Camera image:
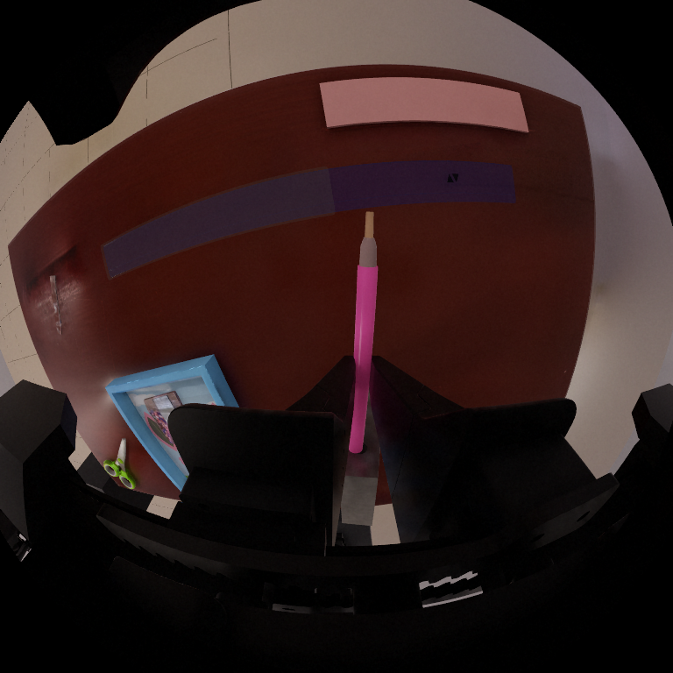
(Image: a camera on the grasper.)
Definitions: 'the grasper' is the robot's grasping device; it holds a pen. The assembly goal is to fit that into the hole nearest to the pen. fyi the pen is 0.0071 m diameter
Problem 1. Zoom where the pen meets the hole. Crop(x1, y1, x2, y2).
crop(310, 380, 410, 480)
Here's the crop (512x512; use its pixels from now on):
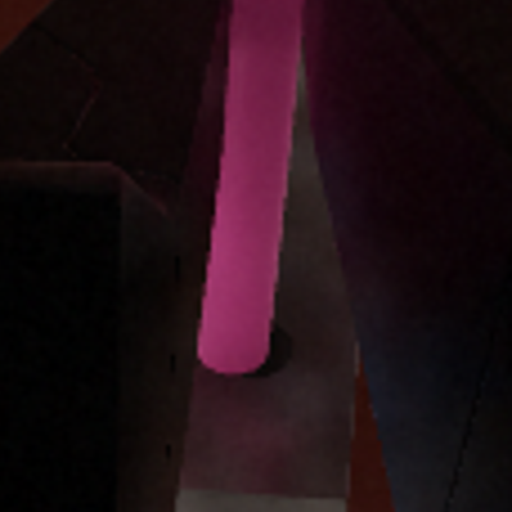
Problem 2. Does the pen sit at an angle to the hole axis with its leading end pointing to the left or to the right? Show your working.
Leading end at (231, 347)
30 mm back along its center line: (252, 115)
If it were straight, that would be at (232, 112)
The difference has a component of 19.4 px to the right
At about 11.62 px/mm, that's 19.4 / 11.62 = 1.7 mm
Its back end leans asin(1.7 / 30) = 3° that way, so its leading end points to the left
Answer: left
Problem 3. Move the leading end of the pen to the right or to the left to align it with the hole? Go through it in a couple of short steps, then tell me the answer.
Leading end at (231, 347), hole at (252, 348)
Gap along the axis ≈ 2.1 mm
Pushed straight in, it lands at (231, 361)
Its miss has a component of 20.4 px to the left
Scale that way ≈ 9.96 px/mm
Offset = 20.4 / 9.96 = 2.0 mm
Answer: right
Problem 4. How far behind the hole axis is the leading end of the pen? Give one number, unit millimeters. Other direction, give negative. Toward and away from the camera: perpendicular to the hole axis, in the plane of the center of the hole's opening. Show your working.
Leading end at (231, 347), hole at (252, 348)
Gap along the axis ≈ 2.1 mm
Pushed straight in, it lands at (231, 361)
Its miss has a component of 13.1 px toward the viewer
Scale that way ≈ 7.16 px/mm
Offset = 13.1 / 7.16 = 1.8 mm
Answer: -1.8
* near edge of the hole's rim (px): (252, 378)
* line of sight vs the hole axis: 43°
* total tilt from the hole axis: 3°
